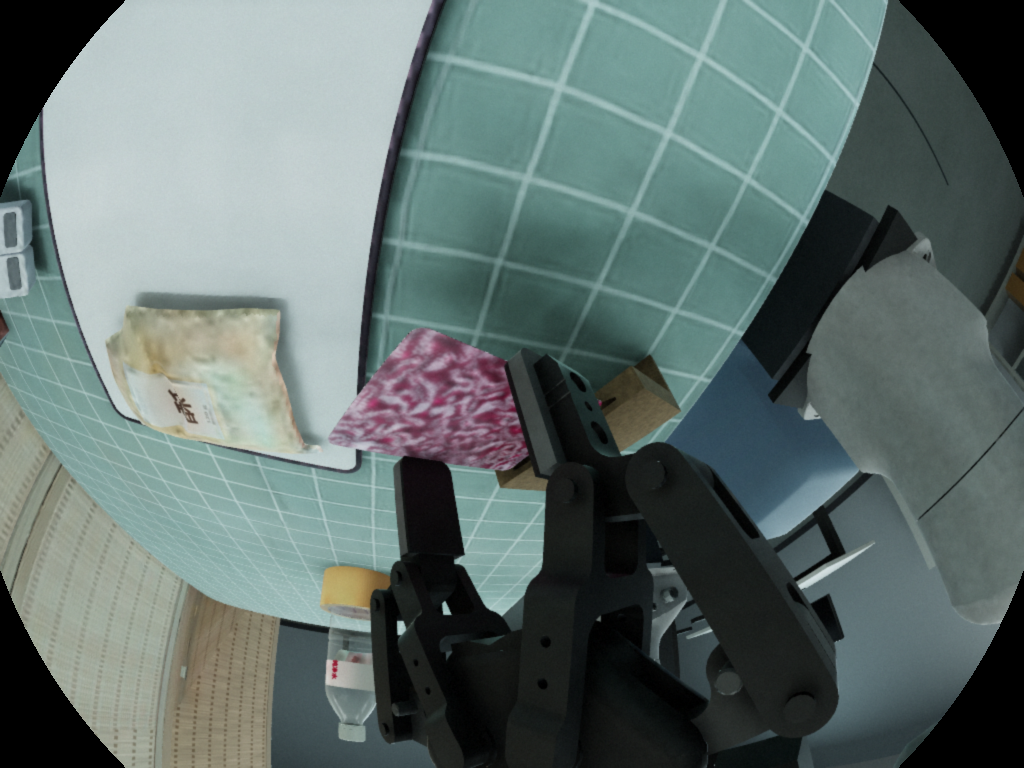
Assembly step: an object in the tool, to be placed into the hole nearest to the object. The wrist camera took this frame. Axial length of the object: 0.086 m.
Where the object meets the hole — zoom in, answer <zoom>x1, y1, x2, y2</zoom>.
<zoom>220, 170, 630, 580</zoom>
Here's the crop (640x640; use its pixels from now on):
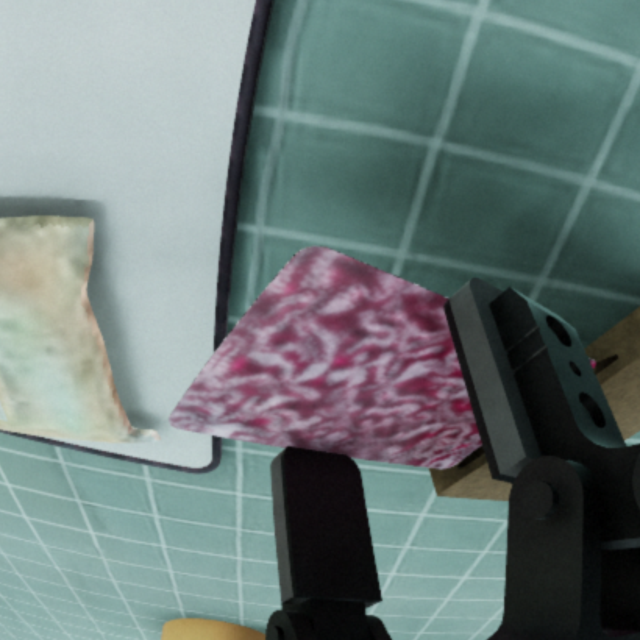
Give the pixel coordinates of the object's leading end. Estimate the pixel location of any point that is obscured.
(518, 419)
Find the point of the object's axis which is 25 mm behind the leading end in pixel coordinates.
(456, 405)
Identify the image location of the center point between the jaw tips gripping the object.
(394, 403)
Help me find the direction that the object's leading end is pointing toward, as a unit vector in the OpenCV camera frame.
[0.67, 0.24, 0.70]
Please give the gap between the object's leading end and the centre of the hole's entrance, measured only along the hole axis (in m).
0.0062 m
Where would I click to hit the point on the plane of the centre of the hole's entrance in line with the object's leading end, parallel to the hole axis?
(532, 423)
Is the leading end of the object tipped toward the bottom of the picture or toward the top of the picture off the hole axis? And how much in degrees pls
0°
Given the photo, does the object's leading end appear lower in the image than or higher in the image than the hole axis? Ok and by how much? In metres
lower, 0.0029 m
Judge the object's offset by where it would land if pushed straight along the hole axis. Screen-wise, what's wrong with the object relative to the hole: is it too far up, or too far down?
It's too far down on the screen.
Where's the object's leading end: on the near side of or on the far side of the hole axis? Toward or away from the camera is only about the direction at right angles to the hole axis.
near side
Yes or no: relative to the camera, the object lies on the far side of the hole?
No
